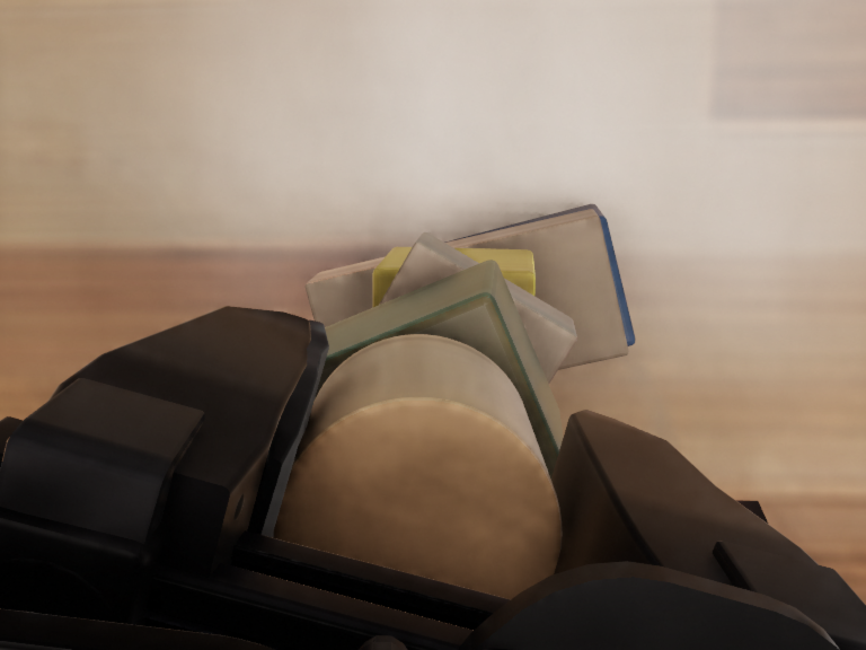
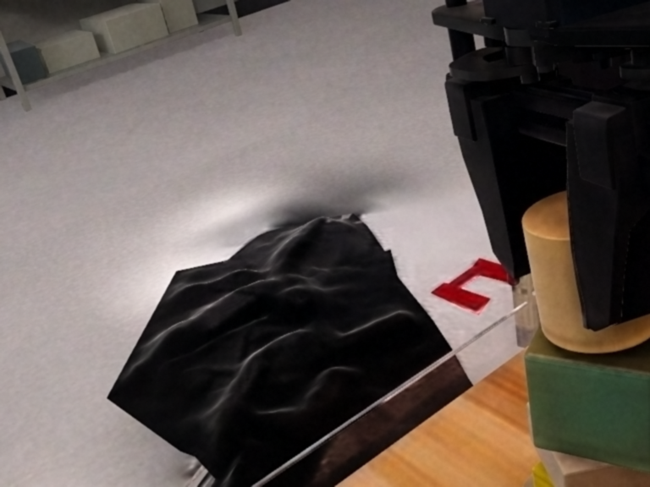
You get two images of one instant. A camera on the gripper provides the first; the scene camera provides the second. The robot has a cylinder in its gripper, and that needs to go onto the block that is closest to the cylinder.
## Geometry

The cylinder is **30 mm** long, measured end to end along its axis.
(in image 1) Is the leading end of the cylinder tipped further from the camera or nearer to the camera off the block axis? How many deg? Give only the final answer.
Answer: 2° further
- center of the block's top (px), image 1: [422, 432]
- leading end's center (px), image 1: [418, 442]
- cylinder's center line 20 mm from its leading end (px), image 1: [418, 500]
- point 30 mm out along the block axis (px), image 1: [394, 525]
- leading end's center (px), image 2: [600, 321]
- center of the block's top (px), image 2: [599, 331]
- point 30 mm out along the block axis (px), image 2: [593, 225]
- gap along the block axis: 3 mm
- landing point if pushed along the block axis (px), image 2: [600, 331]
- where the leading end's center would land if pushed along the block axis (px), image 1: [420, 435]
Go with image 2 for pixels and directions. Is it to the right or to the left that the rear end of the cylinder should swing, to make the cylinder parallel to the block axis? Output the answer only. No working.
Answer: right
